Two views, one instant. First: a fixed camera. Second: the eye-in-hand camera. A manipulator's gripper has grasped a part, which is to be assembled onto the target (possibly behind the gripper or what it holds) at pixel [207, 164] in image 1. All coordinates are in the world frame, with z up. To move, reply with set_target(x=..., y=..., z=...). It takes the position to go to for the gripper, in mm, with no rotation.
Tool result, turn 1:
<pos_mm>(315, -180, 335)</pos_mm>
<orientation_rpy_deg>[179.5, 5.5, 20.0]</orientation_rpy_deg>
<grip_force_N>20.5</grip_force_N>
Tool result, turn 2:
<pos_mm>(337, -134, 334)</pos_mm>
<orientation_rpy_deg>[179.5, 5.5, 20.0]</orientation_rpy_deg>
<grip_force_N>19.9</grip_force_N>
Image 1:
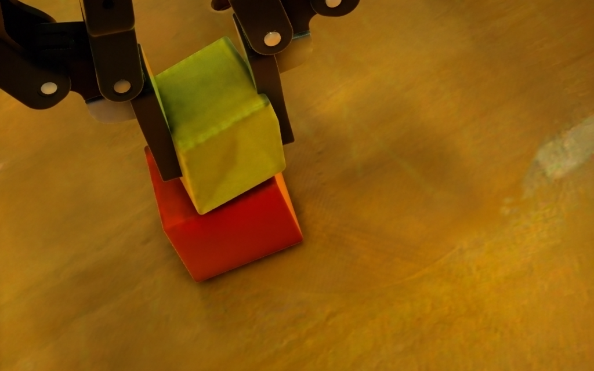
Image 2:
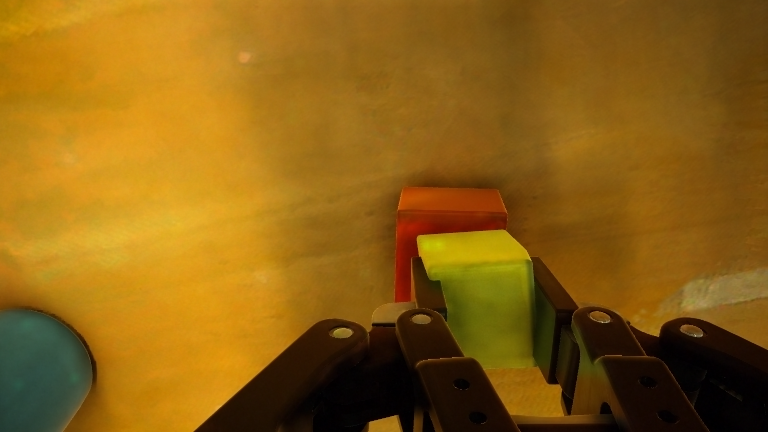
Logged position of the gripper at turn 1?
(315, -180, 335)

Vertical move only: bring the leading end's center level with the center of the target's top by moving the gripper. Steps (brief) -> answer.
Now at (337, -134, 334)
Move by (0, 0, -3)
x: 337 + 0 = 337
y: -134 + 0 = -134
z: 334 - 3 = 331
=> set_target(x=337, y=-134, z=331)

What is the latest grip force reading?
19.9 N
